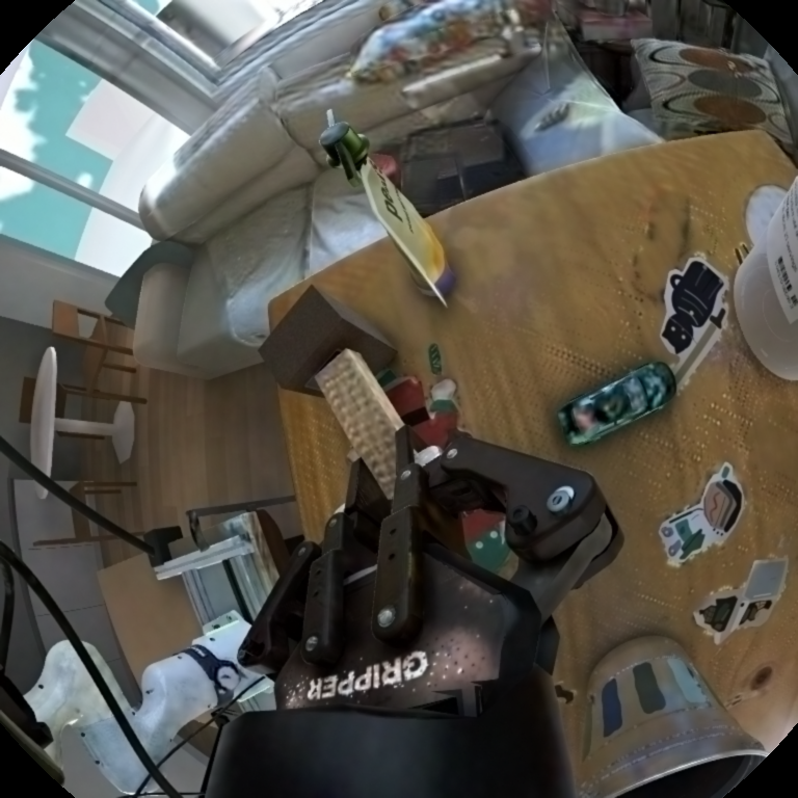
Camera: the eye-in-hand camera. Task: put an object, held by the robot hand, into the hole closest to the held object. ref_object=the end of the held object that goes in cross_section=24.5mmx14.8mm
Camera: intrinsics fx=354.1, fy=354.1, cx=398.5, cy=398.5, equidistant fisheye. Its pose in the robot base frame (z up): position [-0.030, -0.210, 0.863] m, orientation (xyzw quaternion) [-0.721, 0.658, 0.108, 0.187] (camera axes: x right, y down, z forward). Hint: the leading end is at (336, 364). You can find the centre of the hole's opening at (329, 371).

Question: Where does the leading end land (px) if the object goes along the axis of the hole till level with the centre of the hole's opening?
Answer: (329, 355)
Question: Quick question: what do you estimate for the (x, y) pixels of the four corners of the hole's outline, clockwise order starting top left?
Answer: (336, 350), (352, 357), (323, 389), (306, 385)
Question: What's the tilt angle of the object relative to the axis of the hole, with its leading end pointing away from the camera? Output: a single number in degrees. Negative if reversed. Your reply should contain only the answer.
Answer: -6.4
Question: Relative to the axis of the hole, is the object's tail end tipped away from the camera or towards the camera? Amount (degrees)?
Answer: 6.4 degrees away
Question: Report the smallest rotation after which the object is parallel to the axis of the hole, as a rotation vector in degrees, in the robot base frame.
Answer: [-3, 3, 9]
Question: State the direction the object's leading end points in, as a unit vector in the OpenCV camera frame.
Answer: [-0.52, -0.81, 0.27]
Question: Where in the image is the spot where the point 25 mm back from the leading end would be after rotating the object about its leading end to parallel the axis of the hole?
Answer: (363, 397)
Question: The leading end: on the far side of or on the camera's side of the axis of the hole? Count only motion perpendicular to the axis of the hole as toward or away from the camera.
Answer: camera's side
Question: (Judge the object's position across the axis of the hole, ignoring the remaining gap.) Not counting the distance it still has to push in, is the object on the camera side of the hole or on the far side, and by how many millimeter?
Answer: On the camera side, 12.1 mm.
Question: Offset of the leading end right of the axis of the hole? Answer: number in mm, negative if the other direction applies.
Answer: 5.3
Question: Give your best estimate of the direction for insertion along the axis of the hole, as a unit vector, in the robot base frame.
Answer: [0.66, 0.75, 0.00]
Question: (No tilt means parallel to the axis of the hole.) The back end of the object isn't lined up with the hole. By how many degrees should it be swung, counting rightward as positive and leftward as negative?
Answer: +7.1°
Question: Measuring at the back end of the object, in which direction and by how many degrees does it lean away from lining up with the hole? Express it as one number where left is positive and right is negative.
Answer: +7.1°
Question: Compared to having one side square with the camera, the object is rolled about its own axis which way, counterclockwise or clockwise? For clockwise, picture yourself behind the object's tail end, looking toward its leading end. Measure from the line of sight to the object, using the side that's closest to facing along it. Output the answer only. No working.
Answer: counterclockwise
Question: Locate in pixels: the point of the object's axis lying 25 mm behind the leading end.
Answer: (359, 402)
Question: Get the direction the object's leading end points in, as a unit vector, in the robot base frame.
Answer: [0.77, 0.64, 0.07]
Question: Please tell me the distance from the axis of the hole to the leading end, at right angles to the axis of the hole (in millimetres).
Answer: 13.2
